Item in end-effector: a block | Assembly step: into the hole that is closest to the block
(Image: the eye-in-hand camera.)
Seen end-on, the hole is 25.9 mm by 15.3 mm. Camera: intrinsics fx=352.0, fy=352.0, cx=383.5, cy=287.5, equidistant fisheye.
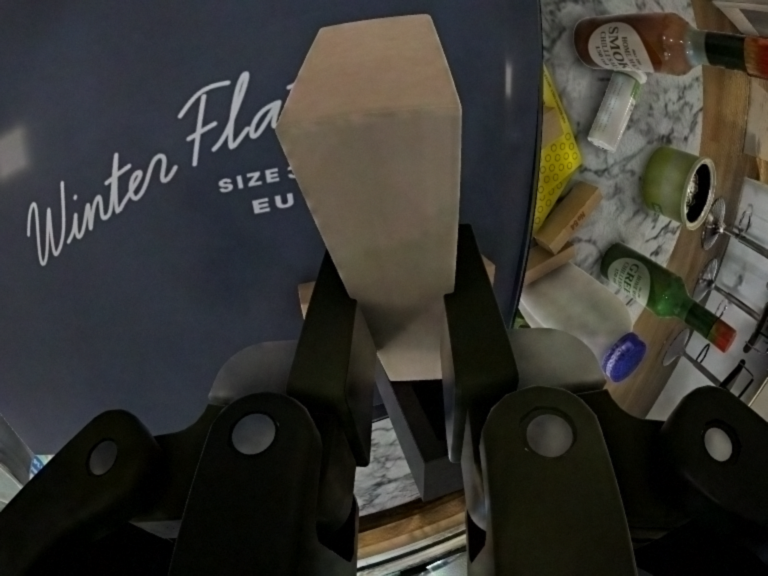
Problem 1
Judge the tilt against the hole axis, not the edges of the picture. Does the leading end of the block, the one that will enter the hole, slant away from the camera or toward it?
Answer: away

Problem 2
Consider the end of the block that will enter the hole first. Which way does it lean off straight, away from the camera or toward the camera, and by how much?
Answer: Away from the camera, 29°

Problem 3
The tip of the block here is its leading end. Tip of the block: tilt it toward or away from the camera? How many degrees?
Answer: Toward, 29°

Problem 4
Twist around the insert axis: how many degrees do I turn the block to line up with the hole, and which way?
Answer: 19°, counterclockwise

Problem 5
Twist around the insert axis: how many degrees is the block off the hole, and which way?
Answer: 19°, clockwise

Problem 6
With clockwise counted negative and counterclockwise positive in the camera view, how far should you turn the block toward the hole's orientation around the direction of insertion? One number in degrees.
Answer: +19°

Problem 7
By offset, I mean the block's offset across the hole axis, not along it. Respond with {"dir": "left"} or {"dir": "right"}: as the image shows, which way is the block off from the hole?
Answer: {"dir": "left"}

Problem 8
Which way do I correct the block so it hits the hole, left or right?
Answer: right

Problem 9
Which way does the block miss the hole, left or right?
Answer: left

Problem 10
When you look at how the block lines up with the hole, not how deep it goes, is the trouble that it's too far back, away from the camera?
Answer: No

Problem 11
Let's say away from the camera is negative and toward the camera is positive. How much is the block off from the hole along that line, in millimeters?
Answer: +1.4 mm

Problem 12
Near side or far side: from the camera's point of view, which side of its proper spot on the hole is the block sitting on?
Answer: Near side
